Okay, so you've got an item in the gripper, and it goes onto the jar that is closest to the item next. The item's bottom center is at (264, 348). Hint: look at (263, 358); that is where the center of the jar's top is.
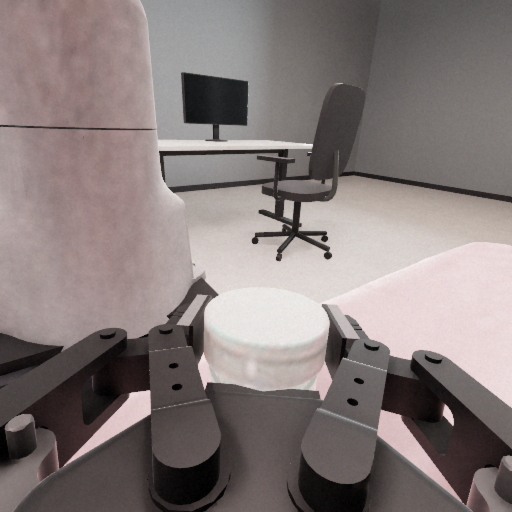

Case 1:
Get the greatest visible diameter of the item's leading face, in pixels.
121
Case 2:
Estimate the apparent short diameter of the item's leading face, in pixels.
69
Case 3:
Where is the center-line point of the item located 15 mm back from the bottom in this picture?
(266, 319)
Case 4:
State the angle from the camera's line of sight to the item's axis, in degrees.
57
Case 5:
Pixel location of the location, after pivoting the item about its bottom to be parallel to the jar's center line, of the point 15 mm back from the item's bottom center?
(265, 321)
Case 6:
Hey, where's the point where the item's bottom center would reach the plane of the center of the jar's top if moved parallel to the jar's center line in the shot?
(263, 357)
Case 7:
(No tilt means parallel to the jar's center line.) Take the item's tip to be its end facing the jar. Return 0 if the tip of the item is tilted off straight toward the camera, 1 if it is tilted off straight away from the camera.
0
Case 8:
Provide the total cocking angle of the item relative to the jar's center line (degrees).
7
